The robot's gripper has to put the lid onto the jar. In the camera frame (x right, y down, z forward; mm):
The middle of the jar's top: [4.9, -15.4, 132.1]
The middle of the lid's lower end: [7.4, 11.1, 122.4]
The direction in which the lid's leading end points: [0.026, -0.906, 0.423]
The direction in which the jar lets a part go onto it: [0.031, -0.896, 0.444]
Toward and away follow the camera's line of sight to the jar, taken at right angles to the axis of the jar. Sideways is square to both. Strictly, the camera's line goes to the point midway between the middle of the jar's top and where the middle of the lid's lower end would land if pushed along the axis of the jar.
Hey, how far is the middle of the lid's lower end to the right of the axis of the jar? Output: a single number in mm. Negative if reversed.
3.2

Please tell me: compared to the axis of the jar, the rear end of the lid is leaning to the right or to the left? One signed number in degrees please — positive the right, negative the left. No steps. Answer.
0

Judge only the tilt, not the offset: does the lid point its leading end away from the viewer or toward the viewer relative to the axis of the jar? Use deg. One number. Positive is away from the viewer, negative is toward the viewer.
-1

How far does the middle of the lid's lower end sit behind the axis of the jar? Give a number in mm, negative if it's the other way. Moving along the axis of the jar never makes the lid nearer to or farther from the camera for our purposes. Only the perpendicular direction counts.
3.3
